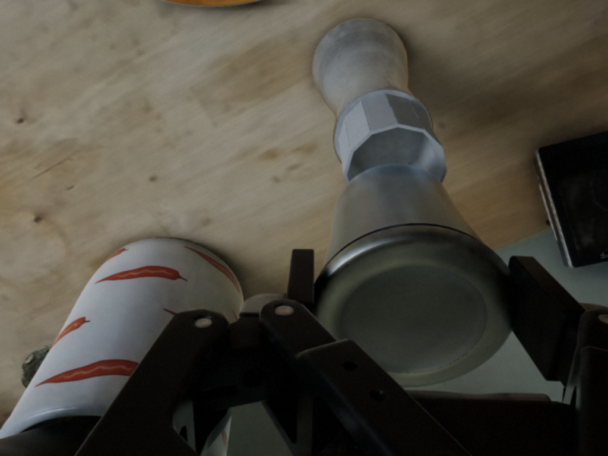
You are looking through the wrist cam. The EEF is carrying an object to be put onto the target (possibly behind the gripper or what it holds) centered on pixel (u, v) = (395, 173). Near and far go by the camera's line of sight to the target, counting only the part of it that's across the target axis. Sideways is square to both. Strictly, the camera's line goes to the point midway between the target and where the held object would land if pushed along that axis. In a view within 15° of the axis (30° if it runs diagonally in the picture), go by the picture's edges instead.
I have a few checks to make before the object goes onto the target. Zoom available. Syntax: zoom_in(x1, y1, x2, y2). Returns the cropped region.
zoom_in(230, 110, 510, 390)
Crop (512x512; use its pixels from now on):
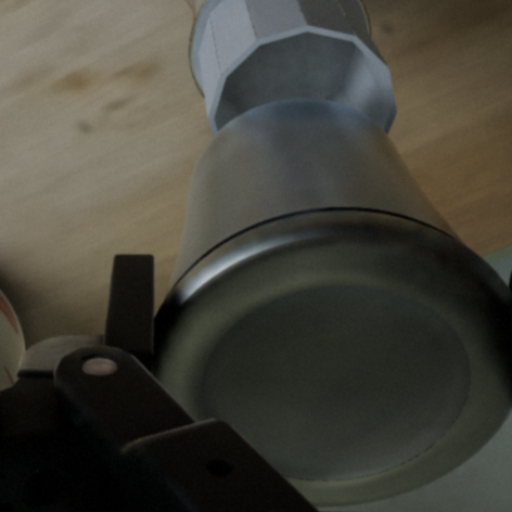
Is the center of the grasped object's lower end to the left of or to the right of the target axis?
left
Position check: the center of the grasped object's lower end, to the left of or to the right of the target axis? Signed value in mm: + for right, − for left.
-6.6
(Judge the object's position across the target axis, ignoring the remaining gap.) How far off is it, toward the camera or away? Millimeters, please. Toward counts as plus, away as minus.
-13.2 mm
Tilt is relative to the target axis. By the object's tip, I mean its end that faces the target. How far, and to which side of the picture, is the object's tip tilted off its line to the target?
2.6° to the right
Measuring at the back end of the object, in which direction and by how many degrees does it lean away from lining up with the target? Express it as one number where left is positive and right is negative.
+2.6°
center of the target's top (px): (302, 115)
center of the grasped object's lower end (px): (295, 193)
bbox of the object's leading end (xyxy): [189, 97, 404, 277]
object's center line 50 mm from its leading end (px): (324, 339)
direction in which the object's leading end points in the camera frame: [0.04, -0.55, 0.84]
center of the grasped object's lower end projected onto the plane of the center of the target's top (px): (289, 172)
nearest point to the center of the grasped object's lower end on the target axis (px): (309, 135)
